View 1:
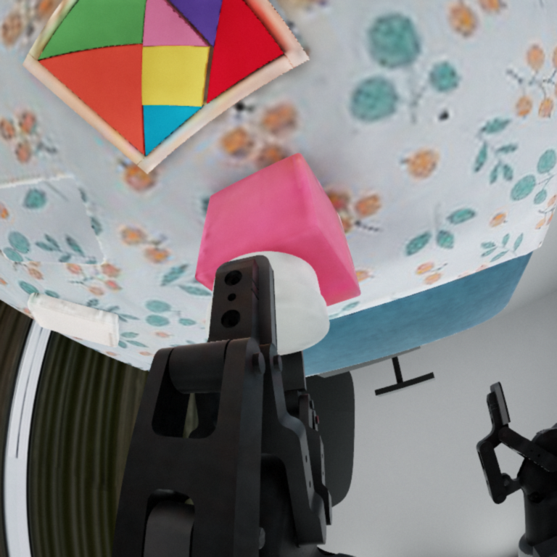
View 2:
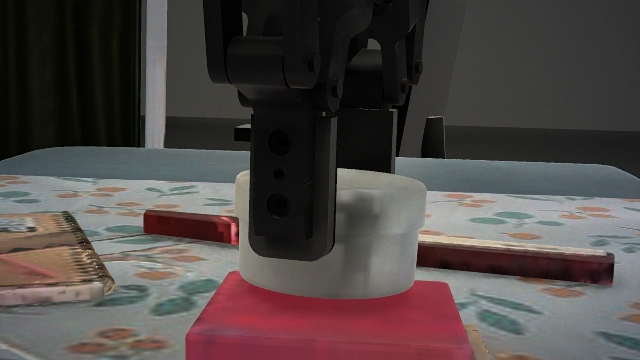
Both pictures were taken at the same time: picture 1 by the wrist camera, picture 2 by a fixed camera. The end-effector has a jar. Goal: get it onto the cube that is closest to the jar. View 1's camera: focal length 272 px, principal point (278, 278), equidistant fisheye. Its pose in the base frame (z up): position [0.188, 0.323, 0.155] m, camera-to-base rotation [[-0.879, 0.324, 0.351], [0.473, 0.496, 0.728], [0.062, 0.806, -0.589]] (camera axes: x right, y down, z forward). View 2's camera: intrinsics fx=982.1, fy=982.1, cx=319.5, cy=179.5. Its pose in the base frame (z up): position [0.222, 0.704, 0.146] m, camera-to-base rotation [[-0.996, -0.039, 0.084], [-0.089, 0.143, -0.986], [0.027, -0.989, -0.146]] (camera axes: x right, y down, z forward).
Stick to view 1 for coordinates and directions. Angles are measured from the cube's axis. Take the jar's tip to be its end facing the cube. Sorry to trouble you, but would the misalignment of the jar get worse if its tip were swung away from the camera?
Yes
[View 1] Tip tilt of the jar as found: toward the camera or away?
As found, the tip is tilted 2° away from the camera.
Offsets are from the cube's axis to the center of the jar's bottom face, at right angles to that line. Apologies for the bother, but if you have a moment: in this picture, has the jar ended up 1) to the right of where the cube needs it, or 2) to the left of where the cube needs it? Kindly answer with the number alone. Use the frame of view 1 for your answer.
2
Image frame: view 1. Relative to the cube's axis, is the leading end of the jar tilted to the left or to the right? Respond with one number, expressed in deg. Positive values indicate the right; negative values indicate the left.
0
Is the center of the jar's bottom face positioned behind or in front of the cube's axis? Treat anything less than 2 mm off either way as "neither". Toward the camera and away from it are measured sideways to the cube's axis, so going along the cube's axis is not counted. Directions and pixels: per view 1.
in front
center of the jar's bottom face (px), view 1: (265, 283)
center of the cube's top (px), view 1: (284, 288)
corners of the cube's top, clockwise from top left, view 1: (193, 278), (323, 223), (361, 296), (261, 327)
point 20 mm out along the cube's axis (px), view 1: (287, 320)
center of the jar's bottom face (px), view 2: (326, 278)
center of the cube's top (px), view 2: (334, 304)
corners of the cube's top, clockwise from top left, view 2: (229, 269), (459, 280), (473, 349), (178, 334)
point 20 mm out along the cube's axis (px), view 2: (336, 234)
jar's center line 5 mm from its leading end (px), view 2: (326, 262)
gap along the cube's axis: 3.5 mm
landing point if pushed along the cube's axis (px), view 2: (325, 290)
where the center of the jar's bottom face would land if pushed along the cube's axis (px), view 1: (265, 277)
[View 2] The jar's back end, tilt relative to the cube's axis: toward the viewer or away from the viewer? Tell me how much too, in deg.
1 degree away
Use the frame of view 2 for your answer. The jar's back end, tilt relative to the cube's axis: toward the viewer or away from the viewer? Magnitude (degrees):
1 degree away
